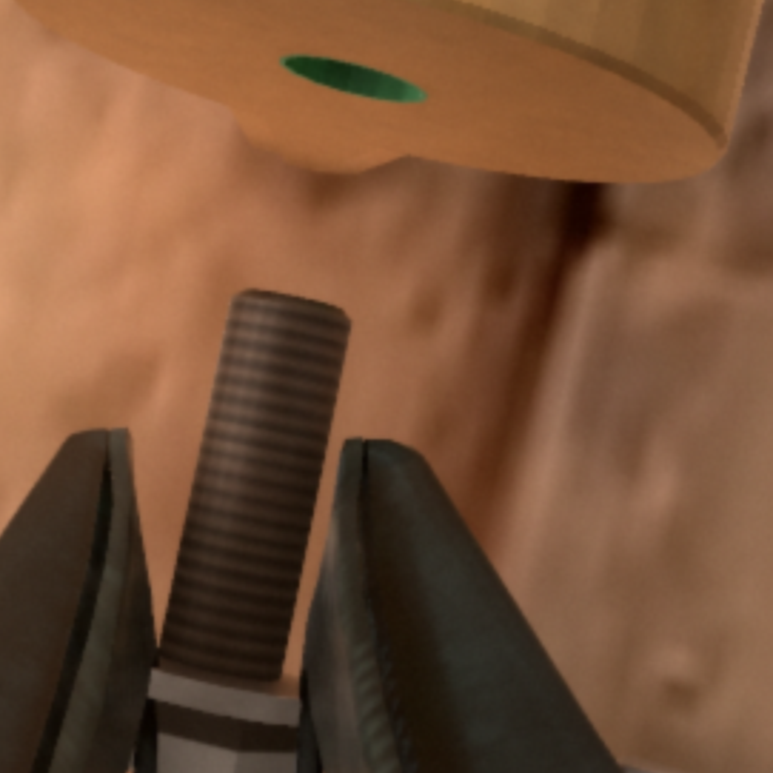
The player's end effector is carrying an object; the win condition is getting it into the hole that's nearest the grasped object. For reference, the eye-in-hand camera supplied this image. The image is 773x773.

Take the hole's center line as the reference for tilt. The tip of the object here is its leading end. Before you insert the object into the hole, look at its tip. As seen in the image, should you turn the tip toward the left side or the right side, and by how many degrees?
The right side, 3 degrees

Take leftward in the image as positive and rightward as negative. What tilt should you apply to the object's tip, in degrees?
-3°

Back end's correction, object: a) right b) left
b

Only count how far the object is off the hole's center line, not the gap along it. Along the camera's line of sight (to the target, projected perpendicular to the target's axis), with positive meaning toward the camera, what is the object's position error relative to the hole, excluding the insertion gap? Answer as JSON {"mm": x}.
{"mm": 1.9}

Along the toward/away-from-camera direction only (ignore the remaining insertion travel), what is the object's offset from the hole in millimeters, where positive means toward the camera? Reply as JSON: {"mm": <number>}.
{"mm": 1.9}

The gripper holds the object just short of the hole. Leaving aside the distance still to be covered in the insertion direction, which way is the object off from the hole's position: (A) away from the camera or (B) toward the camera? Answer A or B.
B
